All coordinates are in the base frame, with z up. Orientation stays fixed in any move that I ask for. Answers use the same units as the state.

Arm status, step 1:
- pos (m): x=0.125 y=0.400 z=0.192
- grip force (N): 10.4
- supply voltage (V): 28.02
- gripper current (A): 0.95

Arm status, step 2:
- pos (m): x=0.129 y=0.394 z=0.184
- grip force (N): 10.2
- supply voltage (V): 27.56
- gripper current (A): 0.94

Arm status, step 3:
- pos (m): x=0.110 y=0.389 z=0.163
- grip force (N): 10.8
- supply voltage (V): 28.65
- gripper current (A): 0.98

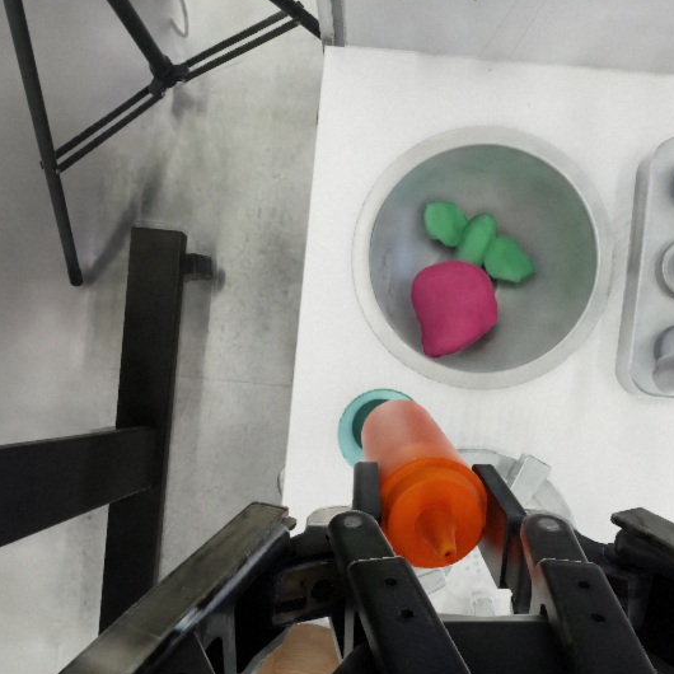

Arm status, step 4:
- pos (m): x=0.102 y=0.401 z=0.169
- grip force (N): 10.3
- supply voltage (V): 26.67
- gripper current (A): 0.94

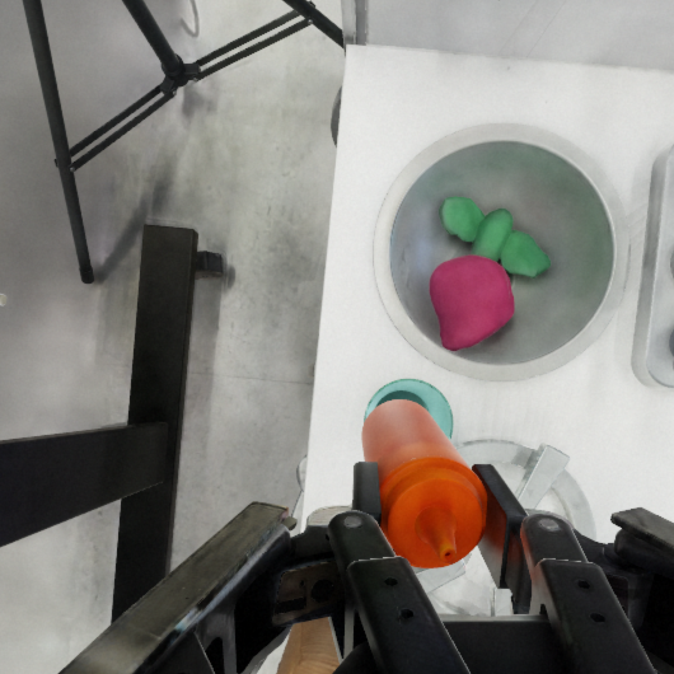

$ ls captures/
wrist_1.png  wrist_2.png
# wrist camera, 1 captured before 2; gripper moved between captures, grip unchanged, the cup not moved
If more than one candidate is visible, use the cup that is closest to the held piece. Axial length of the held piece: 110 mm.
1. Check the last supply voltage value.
26.67 V
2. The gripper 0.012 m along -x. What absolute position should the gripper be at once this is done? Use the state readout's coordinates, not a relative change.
x=0.090 y=0.401 z=0.169
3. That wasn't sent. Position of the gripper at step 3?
x=0.110 y=0.389 z=0.163
